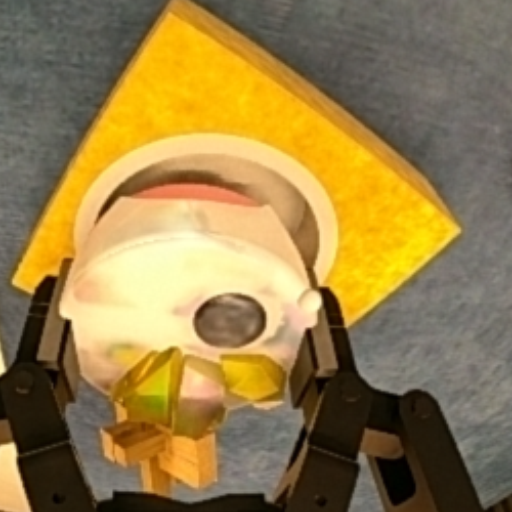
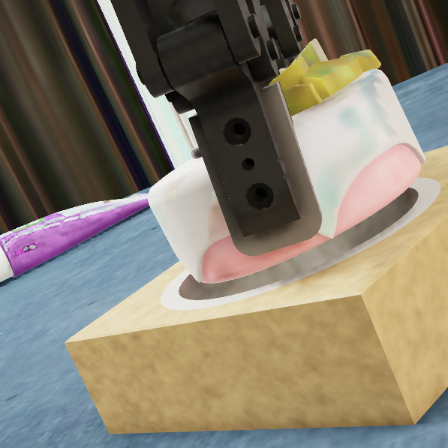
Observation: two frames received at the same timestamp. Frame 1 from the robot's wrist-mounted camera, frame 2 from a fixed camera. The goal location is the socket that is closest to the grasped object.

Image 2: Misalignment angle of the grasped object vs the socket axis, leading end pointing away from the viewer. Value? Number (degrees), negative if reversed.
-2

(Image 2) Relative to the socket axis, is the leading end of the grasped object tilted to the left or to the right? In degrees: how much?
Right, 4°

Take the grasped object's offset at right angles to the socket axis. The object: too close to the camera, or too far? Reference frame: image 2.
Too close
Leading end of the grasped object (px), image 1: [187, 276]
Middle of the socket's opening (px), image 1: [206, 254]
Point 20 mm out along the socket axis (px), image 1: [206, 301]
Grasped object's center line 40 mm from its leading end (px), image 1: [187, 378]
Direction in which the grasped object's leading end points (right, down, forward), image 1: [-0.03, -0.55, 0.83]
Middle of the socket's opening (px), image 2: [293, 241]
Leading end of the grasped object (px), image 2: [305, 226]
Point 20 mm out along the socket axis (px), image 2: [266, 178]
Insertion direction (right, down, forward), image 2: [0.43, 0.87, 0.22]
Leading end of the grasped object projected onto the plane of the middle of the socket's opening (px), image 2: [310, 239]
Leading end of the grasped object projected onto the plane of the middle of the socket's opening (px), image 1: [188, 266]
